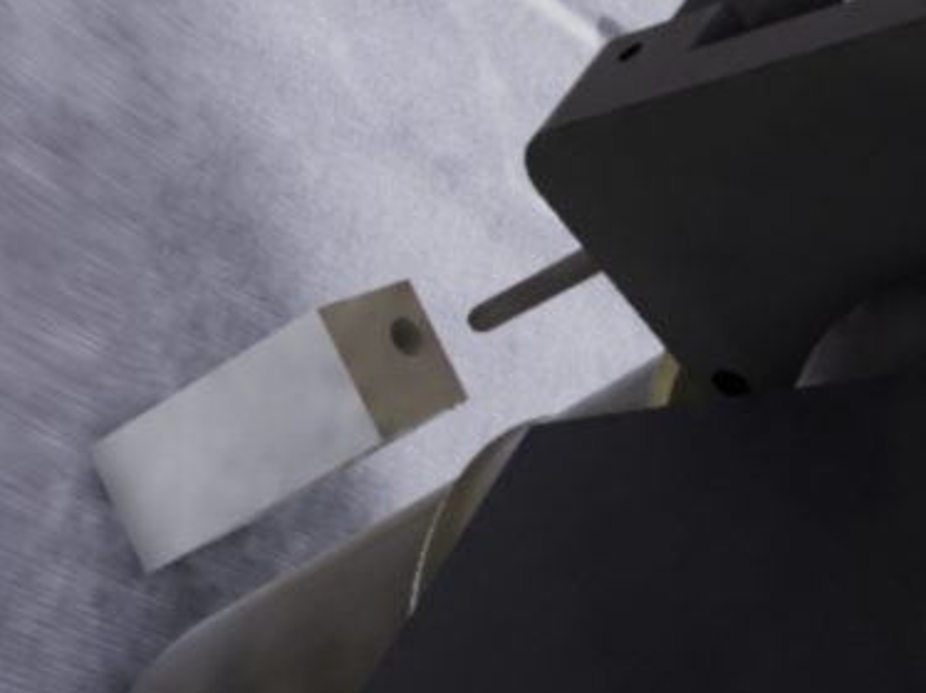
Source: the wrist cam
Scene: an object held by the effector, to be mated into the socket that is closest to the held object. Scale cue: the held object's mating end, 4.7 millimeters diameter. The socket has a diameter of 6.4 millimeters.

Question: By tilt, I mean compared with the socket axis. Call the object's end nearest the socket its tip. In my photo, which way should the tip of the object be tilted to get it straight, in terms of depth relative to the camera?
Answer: Away from the camera
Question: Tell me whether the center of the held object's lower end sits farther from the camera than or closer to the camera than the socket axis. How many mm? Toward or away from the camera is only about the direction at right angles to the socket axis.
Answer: farther, 5.6 mm
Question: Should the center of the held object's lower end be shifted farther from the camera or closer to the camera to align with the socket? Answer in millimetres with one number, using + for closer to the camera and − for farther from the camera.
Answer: +5.6
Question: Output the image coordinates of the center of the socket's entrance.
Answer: [407, 337]
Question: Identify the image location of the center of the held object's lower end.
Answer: [473, 323]
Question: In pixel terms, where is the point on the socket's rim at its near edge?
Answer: [394, 344]
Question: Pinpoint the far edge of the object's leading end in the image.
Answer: [480, 319]
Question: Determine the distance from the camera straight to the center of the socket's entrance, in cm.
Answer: 23.5 cm
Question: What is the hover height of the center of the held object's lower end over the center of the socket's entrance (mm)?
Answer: 7.3 mm
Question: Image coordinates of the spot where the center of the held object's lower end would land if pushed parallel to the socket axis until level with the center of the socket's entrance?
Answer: [439, 343]
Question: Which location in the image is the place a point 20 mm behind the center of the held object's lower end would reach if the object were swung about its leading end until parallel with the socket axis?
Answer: [572, 265]
